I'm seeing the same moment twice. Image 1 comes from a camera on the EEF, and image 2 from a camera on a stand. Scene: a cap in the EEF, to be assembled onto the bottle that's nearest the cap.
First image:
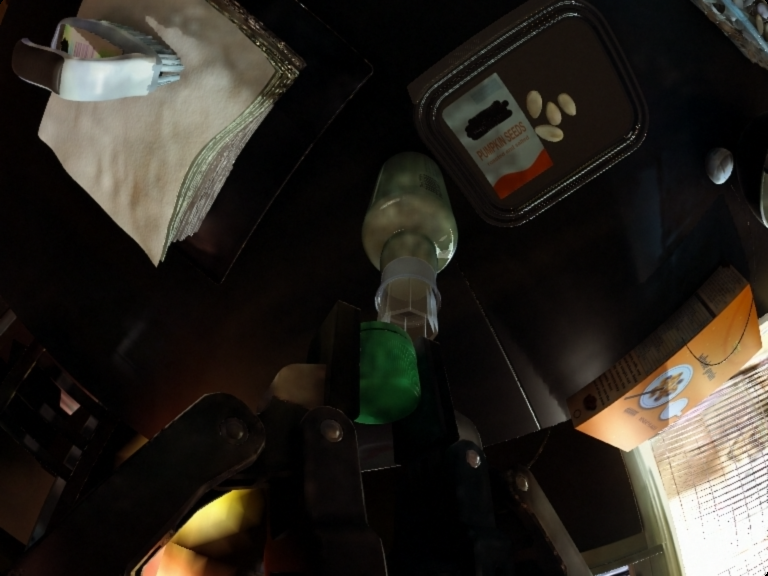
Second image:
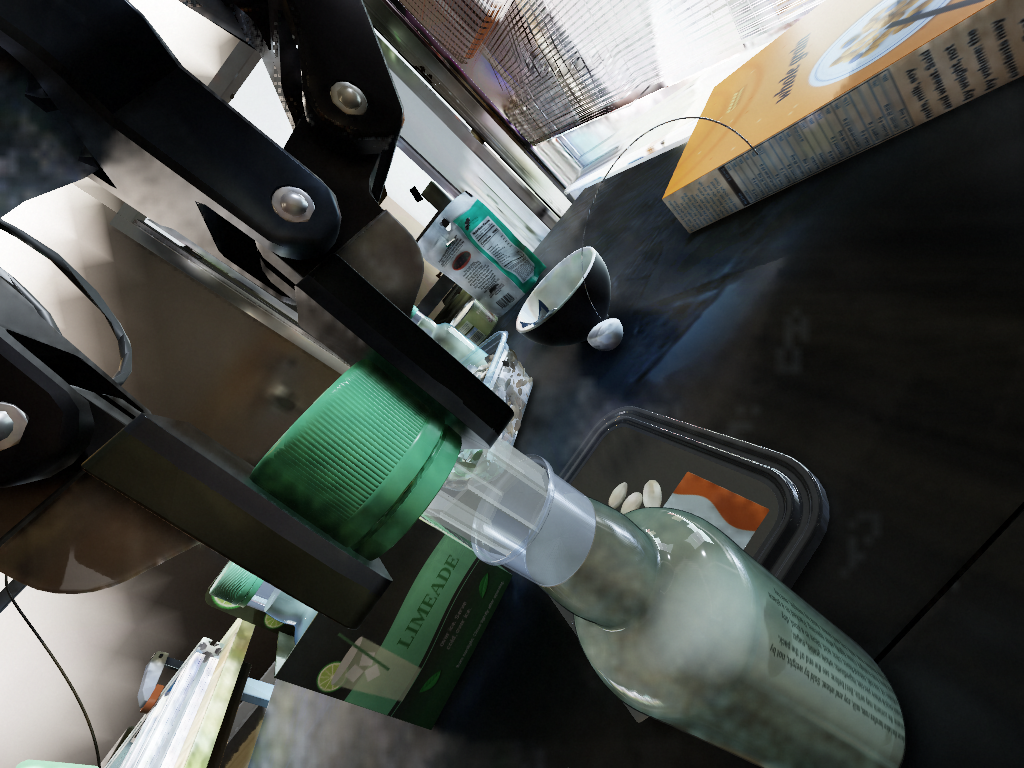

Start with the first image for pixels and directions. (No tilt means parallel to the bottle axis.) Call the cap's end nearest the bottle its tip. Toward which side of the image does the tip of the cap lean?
Left
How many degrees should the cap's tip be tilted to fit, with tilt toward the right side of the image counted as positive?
8°
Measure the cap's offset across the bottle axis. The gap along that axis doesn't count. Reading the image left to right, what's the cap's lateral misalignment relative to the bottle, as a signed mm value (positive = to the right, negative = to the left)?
-10 mm
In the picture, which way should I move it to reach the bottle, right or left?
right
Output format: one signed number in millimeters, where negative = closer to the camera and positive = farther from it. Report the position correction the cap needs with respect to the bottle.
-2
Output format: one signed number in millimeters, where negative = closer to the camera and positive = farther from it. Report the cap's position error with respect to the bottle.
2
